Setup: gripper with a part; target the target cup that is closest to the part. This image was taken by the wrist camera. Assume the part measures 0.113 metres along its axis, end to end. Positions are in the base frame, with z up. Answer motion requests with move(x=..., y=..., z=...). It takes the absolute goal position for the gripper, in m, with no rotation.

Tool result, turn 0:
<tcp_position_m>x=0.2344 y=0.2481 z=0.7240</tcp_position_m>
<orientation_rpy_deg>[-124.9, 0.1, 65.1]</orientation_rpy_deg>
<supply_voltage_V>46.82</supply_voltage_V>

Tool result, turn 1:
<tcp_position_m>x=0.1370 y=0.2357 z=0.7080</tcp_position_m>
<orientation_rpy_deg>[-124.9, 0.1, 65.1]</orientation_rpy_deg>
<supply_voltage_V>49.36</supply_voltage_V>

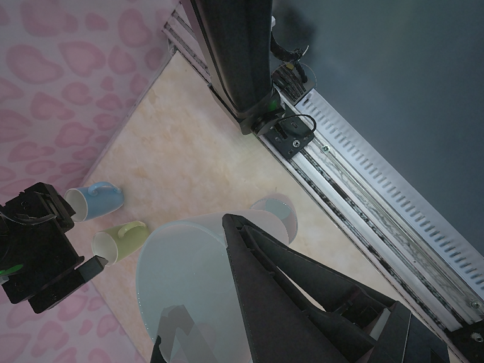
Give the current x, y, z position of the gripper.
x=0.1370 y=0.2357 z=0.7080
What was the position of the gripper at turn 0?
x=0.2344 y=0.2481 z=0.7240
